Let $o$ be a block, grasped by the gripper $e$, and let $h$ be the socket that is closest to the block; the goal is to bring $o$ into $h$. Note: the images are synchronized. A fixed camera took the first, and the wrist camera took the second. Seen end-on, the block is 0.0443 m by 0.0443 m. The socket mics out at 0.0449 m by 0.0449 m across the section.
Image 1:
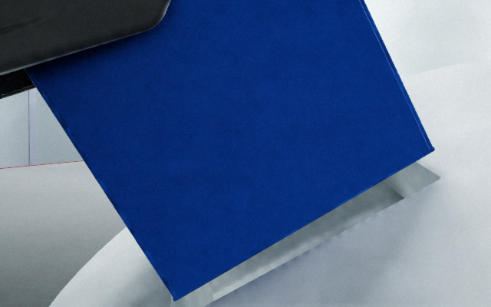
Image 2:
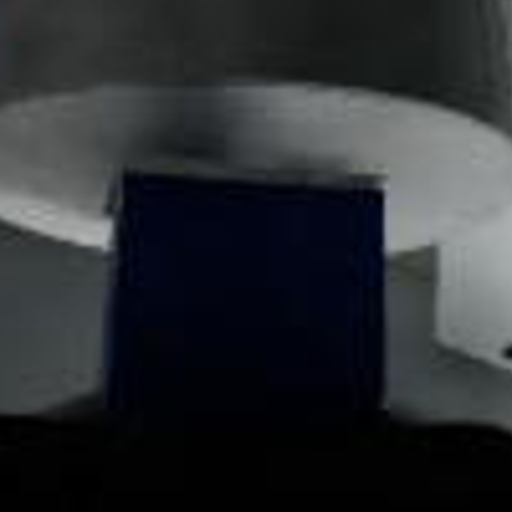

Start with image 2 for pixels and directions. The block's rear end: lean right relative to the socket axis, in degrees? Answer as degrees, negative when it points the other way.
+1
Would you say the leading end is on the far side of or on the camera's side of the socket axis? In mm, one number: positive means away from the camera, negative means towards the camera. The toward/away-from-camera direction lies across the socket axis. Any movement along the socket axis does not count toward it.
+0.9
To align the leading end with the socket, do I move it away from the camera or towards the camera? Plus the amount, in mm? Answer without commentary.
0.9 mm towards
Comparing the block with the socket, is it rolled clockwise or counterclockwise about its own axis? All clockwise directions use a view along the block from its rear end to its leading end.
counterclockwise
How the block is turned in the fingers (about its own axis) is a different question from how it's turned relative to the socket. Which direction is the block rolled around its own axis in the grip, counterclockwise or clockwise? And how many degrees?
10° clockwise
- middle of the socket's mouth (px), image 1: (280, 203)
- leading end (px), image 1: (276, 188)
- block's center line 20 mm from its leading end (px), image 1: (224, 93)
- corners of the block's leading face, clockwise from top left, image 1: (171, 212), (342, 114), (437, 150), (174, 303)
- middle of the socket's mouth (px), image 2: (231, 200)
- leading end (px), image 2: (234, 215)
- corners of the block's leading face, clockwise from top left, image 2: (123, 169), (385, 188), (318, 248), (109, 234)
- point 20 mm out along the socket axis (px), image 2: (226, 305)
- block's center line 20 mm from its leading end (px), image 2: (230, 320)
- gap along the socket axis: 2.6 mm
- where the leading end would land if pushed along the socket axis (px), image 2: (234, 202)
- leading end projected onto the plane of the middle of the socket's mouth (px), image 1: (283, 199)
